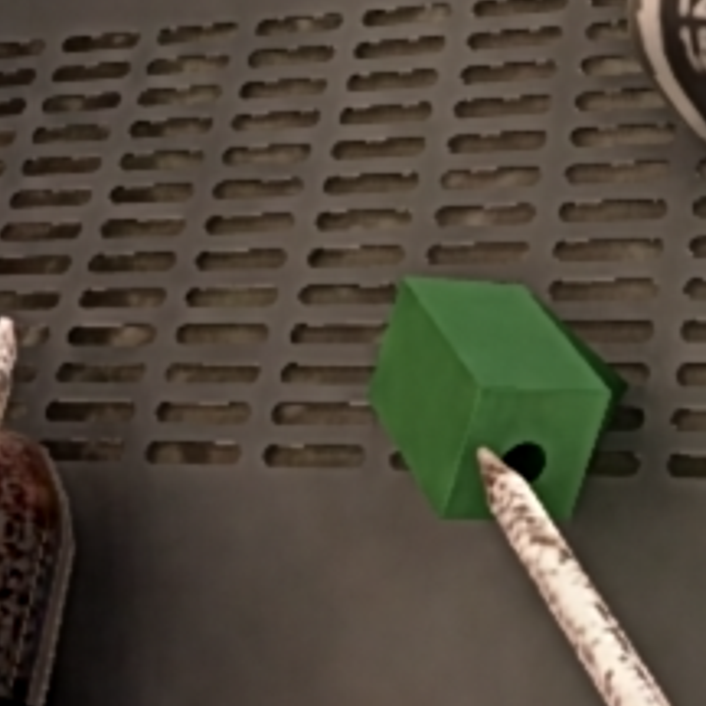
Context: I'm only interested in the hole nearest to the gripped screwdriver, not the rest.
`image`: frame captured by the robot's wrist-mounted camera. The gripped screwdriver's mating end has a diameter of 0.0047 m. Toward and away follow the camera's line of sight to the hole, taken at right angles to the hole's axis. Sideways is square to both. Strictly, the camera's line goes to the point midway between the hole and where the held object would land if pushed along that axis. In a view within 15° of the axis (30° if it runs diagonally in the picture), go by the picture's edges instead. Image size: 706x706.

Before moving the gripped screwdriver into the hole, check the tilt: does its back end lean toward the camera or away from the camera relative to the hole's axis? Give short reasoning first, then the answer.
Leading end at (481, 452)
30 mm back along its center line: (580, 613)
If it were straight, that would be at (592, 618)
The difference has a component of 11.1 px toward the camera
At about 6.96 px/mm, that's 11.1 / 6.96 = 1.6 mm
Its back end leans asin(1.6 / 30) = 3° that way, so its leading end points away from the camera
Answer: Toward

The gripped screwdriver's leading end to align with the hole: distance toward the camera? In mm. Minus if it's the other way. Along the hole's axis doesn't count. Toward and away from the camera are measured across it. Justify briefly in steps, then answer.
Leading end at (481, 452), hole at (522, 465)
Gap along the axis ≈ 4.2 mm
Pushed straight in, it lands at (468, 432)
Its miss has a component of 58.5 px toward the camera
Scale that way ≈ 6.31 px/mm
Offset = 58.5 / 6.31 = 9.3 mm
Answer: -9.3

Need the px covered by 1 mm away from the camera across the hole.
6.2

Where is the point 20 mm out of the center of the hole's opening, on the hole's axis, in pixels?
(592, 567)

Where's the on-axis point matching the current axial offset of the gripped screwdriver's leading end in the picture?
(535, 485)
